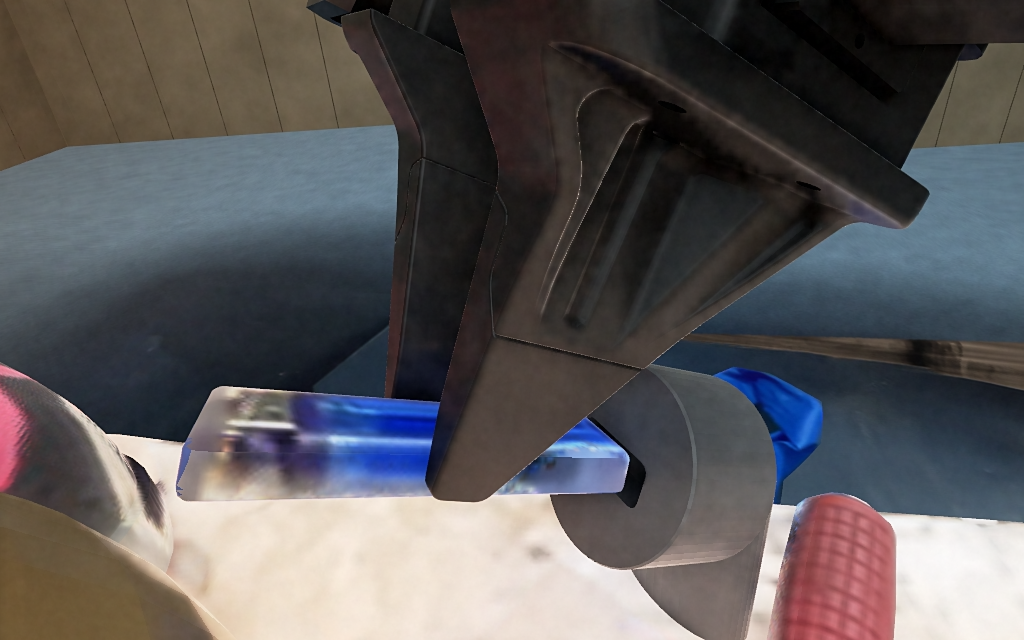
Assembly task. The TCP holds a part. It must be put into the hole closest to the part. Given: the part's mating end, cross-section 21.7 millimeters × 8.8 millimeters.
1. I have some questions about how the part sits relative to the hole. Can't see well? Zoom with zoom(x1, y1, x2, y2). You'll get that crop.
zoom(230, 100, 740, 610)
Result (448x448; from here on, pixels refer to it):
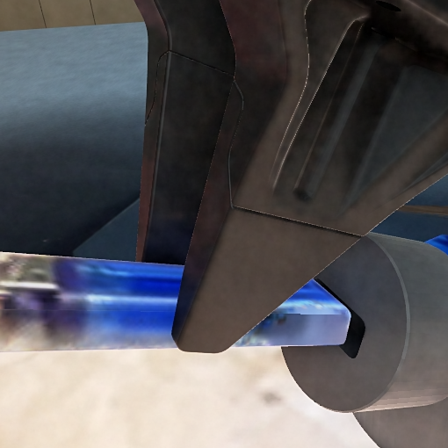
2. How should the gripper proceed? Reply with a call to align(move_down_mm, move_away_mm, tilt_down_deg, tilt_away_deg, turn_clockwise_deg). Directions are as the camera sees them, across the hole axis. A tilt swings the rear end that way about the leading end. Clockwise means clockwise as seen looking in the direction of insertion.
align(2.0, -0.2, -1, -5, 4)
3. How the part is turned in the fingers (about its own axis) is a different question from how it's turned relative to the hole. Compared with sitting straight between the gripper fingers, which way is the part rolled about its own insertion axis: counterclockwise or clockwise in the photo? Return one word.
counterclockwise
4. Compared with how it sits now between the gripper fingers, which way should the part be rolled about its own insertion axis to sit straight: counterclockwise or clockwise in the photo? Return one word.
clockwise
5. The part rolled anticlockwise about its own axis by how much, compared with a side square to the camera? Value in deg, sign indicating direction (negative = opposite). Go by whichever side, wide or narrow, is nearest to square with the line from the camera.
-29
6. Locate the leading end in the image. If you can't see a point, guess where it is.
(327,307)
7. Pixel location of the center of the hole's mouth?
(333,316)
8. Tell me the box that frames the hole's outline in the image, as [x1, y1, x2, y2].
[306, 279, 365, 358]
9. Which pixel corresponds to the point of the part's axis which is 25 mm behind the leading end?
(241,305)
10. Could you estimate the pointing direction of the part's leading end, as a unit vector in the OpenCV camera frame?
[0.85, 0.13, 0.51]
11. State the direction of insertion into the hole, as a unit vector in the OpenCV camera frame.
[0.80, 0.17, 0.57]
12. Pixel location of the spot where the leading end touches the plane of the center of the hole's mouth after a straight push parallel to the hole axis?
(333,308)
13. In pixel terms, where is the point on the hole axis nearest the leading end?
(327,315)
